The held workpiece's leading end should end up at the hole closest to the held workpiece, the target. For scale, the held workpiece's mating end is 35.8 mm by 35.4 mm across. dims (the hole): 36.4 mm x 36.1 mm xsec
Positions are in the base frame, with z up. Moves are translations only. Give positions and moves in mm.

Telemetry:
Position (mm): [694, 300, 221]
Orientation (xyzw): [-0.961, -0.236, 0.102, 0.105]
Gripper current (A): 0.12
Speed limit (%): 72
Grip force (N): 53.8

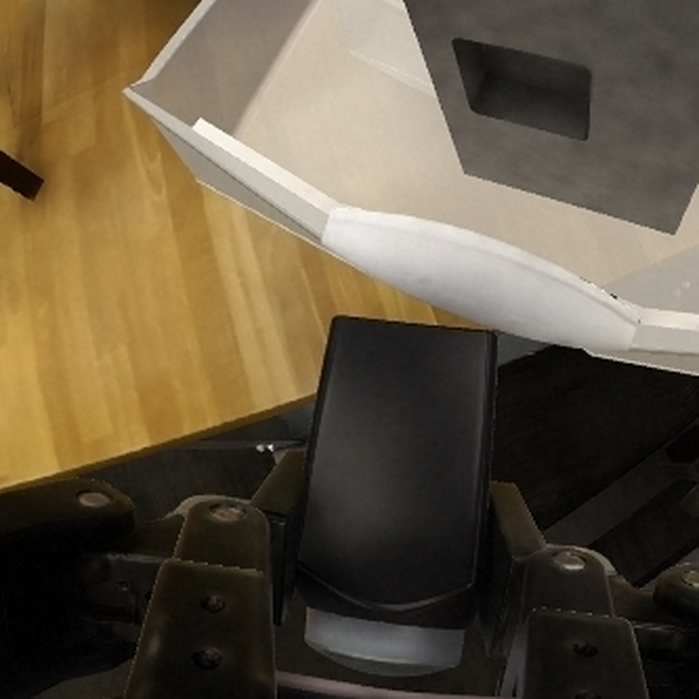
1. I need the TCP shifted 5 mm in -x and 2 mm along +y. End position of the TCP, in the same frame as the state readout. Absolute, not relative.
[689, 302, 221]
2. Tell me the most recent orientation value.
[-0.961, -0.236, 0.102, 0.105]
